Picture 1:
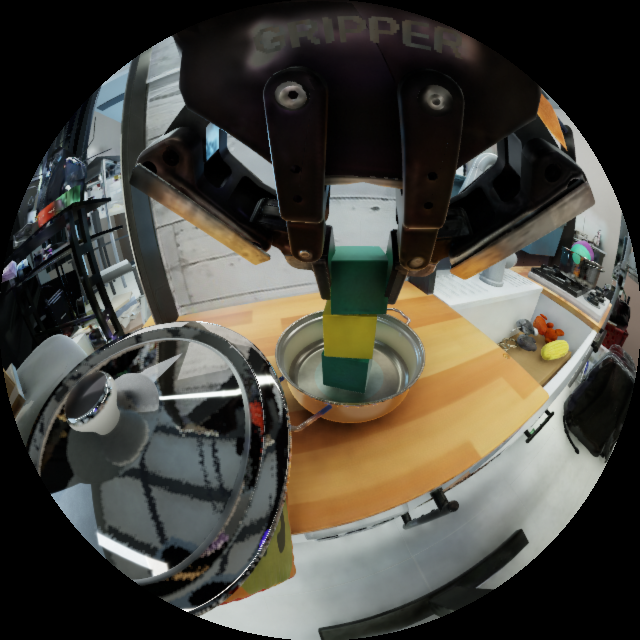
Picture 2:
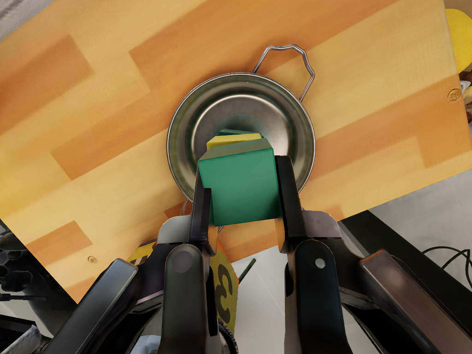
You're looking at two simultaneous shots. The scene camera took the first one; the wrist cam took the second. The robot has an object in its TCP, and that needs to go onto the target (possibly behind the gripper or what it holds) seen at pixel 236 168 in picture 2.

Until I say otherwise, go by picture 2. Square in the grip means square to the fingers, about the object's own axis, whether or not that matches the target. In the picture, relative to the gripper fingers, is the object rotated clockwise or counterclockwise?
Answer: It's rotated counterclockwise.
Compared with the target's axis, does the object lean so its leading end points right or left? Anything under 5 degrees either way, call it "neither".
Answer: neither
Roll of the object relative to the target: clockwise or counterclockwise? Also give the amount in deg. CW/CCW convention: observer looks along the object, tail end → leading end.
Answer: counterclockwise, 6 degrees
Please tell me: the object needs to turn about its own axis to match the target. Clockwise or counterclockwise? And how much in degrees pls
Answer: clockwise, 6 degrees
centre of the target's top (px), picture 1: (350, 302)
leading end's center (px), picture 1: (356, 301)
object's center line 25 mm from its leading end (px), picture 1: (357, 259)
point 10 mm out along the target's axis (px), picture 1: (351, 287)
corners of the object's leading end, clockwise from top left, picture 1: (331, 291), (377, 290), (386, 314), (331, 315)
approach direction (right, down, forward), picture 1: [0.04, 0.85, 0.53]
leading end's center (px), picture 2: (242, 169)
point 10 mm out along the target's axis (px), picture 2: (235, 173)
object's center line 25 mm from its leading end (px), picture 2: (241, 186)
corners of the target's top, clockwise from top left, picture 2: (205, 142), (263, 138), (264, 192), (211, 195)
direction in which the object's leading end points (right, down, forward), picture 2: [0.05, -0.31, 0.95]
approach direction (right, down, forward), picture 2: [0.05, -0.30, 0.95]
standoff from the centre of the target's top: 1 mm
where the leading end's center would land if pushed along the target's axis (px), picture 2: (242, 169)
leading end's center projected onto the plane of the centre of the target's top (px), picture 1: (356, 303)
